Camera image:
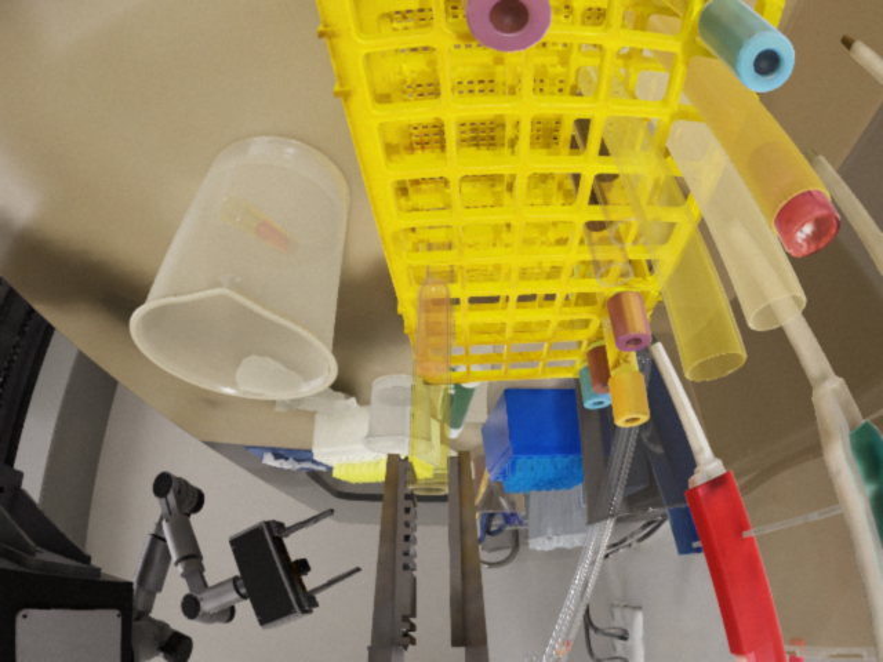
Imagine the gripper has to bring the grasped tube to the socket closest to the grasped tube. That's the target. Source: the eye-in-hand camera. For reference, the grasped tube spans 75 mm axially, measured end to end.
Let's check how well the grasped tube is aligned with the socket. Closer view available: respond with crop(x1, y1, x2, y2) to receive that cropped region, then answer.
crop(280, 190, 480, 390)
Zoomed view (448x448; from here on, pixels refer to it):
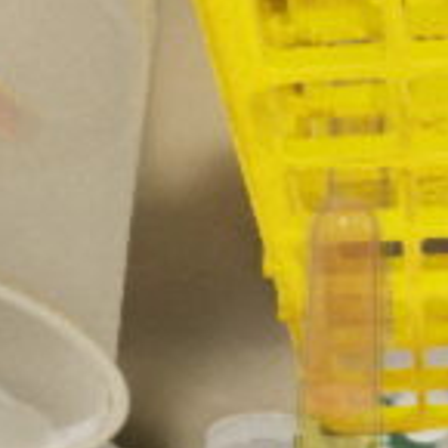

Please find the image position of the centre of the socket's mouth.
(347, 202)

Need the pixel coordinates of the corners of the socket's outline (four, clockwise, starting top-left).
(287, 173), (397, 167), (402, 230), (302, 235)

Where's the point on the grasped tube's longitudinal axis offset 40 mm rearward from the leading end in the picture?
(339, 425)

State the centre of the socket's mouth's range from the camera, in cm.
16.4 cm

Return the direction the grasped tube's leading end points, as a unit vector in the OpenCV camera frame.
[0.02, -0.85, 0.53]

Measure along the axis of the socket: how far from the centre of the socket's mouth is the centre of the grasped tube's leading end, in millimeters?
2 mm

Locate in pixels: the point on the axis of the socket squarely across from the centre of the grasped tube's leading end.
(347, 210)

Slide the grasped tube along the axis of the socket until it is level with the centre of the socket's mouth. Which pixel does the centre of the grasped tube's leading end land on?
(346, 192)

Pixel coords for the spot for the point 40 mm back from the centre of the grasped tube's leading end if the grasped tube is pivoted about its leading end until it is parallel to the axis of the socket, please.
(345, 429)

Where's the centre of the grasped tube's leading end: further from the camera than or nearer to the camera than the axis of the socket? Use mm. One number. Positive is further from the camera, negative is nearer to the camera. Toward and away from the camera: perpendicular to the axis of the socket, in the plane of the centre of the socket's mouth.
-3

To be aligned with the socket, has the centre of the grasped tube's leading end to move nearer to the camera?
no

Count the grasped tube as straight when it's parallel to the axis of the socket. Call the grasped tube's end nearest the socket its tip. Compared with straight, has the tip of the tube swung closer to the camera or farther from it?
farther

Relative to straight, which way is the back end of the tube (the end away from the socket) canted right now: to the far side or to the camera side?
Camera side
